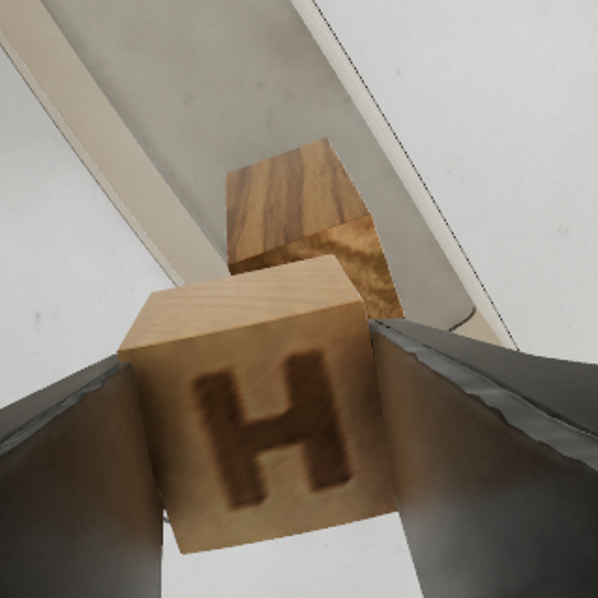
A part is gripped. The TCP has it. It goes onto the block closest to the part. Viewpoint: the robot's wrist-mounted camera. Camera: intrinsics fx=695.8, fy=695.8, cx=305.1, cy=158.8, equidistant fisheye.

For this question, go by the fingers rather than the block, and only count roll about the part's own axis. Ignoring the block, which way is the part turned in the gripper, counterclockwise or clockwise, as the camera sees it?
It's turned counterclockwise in the gripper.
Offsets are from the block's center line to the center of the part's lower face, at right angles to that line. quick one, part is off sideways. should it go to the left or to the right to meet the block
to the right
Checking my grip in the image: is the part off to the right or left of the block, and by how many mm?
Left, 13 mm
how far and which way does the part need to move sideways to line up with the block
13 mm right
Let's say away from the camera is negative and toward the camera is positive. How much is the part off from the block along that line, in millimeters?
+6 mm
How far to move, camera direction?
6 mm away from the camera.
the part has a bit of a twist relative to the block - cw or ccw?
cw
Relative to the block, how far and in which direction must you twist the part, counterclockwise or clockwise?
Twist it 8° counterclockwise.
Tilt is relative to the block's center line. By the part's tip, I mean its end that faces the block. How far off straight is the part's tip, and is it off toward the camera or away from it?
14°, away from the camera
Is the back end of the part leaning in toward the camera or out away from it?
toward
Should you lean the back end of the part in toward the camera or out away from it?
away
